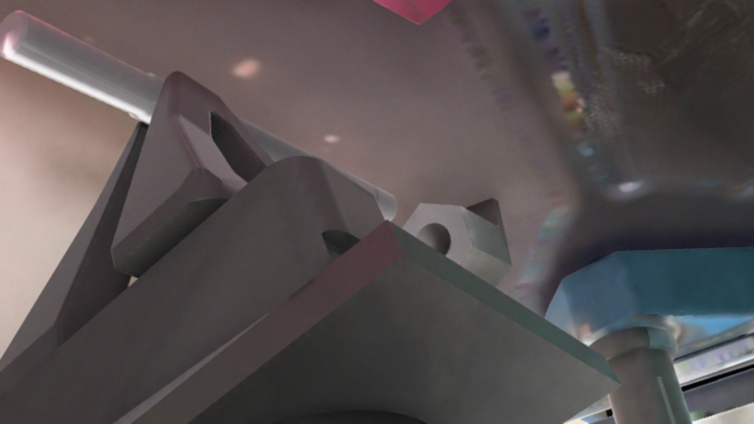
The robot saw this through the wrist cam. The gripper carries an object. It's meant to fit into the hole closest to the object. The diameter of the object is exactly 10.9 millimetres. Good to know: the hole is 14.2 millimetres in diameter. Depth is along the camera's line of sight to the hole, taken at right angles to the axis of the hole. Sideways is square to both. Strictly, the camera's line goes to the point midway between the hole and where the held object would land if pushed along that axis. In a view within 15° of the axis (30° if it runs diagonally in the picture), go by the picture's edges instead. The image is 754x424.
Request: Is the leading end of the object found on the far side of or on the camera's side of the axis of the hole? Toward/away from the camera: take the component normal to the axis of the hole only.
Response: far side

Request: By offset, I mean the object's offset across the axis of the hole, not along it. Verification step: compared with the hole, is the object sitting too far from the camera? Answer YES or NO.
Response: YES

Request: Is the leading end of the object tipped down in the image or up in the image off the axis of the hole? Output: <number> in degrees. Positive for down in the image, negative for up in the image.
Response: 0.0
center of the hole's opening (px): (432, 243)
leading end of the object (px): (384, 209)
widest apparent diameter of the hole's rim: 41 px
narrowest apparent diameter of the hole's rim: 35 px
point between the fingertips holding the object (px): (178, 109)
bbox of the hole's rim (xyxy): [414, 222, 450, 263]
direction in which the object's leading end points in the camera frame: [0.53, 0.24, 0.81]
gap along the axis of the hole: 24 mm
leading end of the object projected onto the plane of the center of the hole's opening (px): (420, 226)
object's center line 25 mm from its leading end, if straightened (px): (340, 188)
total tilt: 0.5°
